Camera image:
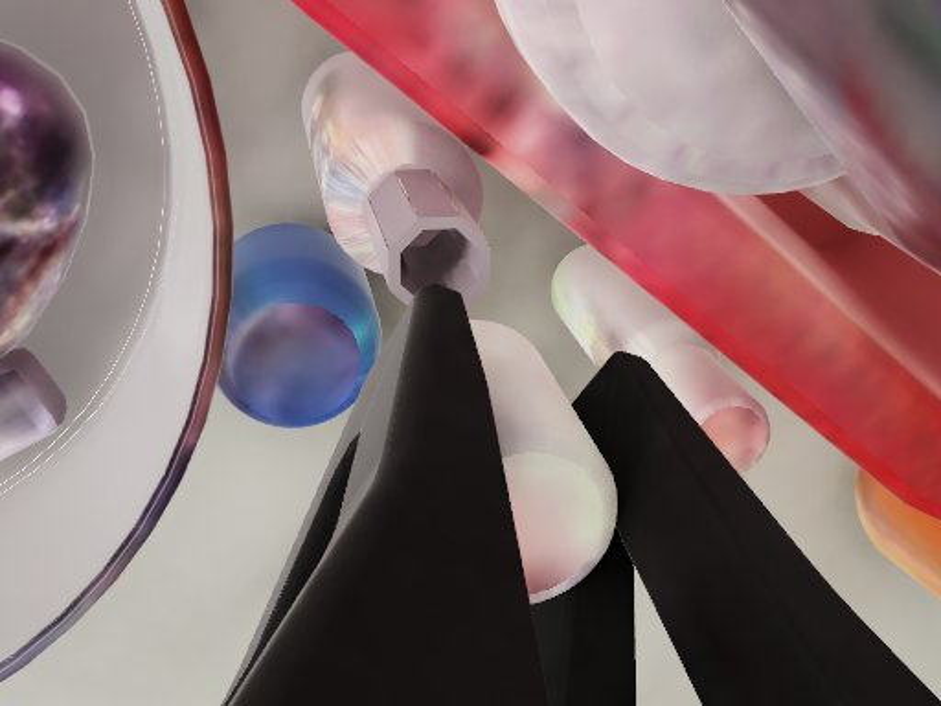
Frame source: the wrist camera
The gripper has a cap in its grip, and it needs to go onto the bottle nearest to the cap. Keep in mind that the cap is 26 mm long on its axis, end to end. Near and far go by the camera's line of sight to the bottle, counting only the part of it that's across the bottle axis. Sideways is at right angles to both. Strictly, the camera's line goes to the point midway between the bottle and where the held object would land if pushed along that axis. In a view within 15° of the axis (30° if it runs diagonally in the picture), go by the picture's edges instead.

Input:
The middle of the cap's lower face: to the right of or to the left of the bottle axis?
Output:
left
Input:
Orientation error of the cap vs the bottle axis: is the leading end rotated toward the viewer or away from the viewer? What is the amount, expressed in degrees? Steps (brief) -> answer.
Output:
Leading end at (465, 391)
20 mm back along its center line: (507, 489)
If it were straight, that would be at (508, 490)
The difference has a component of 1.3 px toward the viewer
At about 9.92 px/mm, that's 1.3 / 9.92 = 0.1 mm
Its rear end leans asin(0.1 / 20) = 0° that way
So: 0 deg
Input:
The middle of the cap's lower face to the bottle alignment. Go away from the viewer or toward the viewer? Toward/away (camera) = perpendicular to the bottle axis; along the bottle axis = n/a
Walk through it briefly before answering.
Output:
Leading end at (465, 391), bottle at (439, 266)
Gap along the axis ≈ 19.7 mm
Pushed straight on, it lands at (435, 321)
Its miss has a component of 47.7 px away from the viewer
Scale that way ≈ 7.93 px/mm
Offset = 47.7 / 7.93 = 6.0 mm
So: toward
